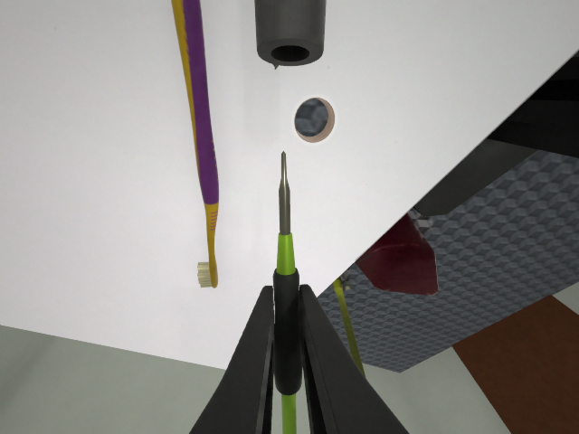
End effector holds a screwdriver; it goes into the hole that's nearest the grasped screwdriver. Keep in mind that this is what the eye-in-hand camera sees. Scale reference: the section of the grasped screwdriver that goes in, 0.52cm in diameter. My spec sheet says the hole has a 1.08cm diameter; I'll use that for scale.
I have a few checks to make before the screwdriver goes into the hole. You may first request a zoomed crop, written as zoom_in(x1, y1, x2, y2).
zoom_in(80, 0, 430, 350)
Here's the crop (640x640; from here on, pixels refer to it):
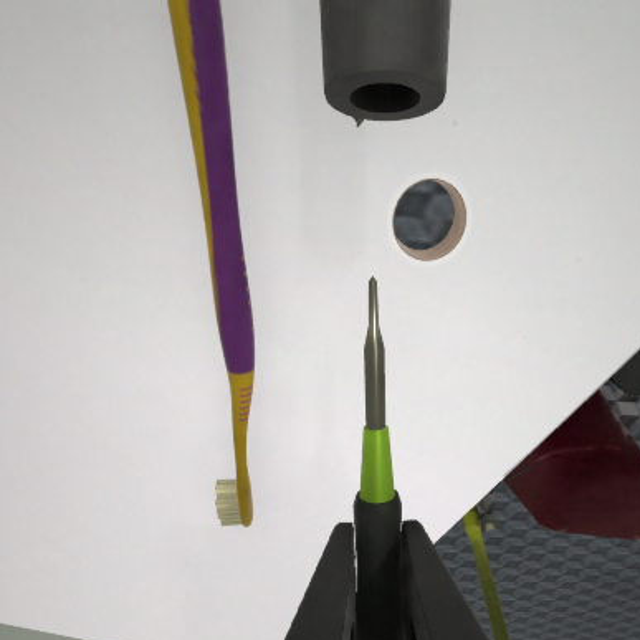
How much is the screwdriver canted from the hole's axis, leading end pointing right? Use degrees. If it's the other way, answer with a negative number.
-1
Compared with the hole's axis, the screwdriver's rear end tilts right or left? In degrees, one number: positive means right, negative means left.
1
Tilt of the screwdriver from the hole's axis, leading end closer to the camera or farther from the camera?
farther
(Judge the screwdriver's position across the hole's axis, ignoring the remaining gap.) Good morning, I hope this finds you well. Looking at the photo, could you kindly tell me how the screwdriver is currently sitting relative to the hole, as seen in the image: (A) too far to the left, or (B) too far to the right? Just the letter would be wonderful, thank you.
A
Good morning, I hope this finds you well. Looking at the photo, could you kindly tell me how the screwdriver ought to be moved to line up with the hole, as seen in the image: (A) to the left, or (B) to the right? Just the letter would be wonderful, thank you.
B
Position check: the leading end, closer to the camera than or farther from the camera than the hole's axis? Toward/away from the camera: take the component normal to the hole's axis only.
closer
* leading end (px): (372, 275)
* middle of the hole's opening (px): (385, 99)
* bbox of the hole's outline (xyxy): [349, 82, 420, 113]
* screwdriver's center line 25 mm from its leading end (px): (375, 421)
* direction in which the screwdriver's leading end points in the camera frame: [-0.02, -0.98, -0.19]
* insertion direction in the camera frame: [0.00, -0.94, -0.35]
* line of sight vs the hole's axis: 71 deg
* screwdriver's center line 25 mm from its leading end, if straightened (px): (373, 414)
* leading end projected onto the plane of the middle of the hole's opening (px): (371, 85)
